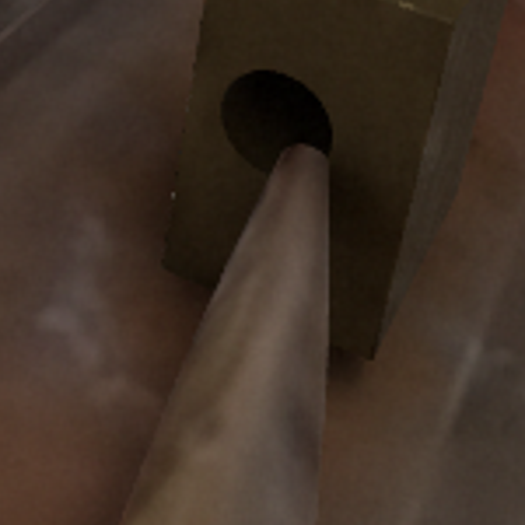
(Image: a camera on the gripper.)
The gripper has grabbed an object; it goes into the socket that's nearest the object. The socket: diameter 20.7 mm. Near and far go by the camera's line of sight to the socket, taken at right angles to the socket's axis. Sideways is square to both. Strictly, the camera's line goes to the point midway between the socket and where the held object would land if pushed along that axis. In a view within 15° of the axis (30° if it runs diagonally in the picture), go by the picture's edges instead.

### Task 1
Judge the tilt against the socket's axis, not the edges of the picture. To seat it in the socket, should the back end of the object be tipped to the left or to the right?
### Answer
left
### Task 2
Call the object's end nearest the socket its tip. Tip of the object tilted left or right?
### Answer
Left
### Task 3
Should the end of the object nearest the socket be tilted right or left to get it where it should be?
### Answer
right
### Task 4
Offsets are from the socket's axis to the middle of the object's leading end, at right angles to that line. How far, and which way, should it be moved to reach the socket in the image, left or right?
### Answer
7 mm left
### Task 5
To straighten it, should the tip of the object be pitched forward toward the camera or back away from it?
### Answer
The tip should be pitched back away from the camera.
